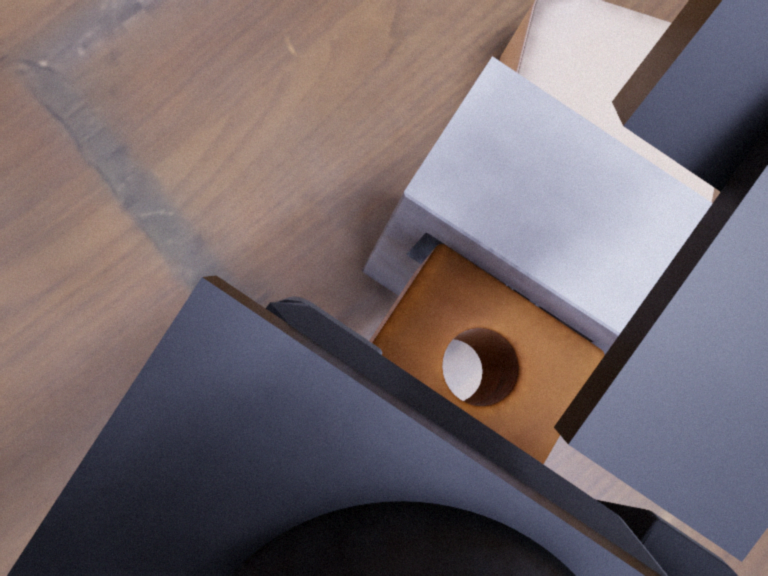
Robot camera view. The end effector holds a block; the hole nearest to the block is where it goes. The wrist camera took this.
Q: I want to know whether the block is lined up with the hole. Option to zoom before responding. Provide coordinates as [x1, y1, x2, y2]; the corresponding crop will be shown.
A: [350, 20, 740, 410]
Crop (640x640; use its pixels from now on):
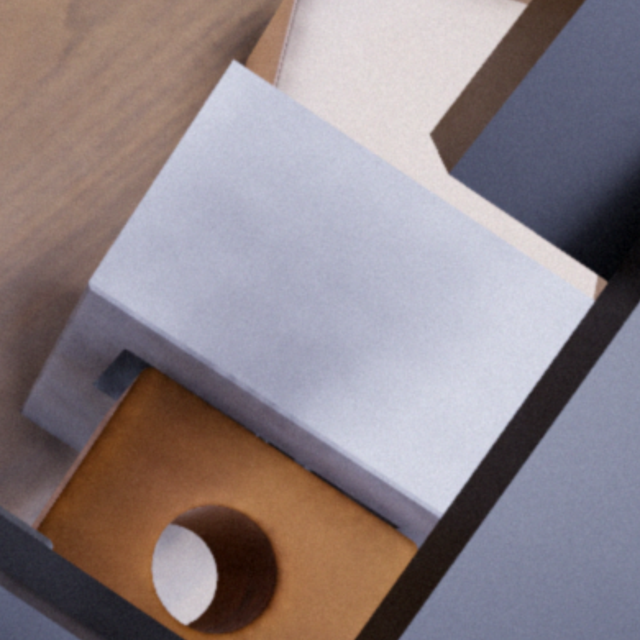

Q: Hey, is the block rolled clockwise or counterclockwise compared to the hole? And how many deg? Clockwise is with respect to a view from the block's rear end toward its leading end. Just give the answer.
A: Counterclockwise, 2 deg

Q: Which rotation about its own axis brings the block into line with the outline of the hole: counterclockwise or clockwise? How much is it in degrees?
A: Clockwise, 2 deg

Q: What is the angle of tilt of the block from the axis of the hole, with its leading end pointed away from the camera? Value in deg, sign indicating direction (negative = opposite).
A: +3

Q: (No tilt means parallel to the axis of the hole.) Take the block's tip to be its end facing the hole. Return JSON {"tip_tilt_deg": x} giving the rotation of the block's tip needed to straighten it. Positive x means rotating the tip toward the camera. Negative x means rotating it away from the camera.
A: {"tip_tilt_deg": 3}

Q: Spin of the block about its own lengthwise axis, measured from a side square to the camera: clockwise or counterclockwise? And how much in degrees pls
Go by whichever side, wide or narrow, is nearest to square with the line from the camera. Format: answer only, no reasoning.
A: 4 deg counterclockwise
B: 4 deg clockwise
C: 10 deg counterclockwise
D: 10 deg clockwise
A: D

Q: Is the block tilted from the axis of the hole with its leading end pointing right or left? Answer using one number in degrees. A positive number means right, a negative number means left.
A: +1

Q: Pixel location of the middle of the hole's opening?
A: (231, 449)

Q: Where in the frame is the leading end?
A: (252, 469)

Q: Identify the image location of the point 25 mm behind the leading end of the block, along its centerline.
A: (179, 585)

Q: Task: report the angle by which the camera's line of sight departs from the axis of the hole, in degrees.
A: 77 deg

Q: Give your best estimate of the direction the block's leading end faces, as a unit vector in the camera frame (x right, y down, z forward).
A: [0.55, -0.81, 0.19]

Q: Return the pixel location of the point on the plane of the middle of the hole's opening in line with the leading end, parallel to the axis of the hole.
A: (257, 461)
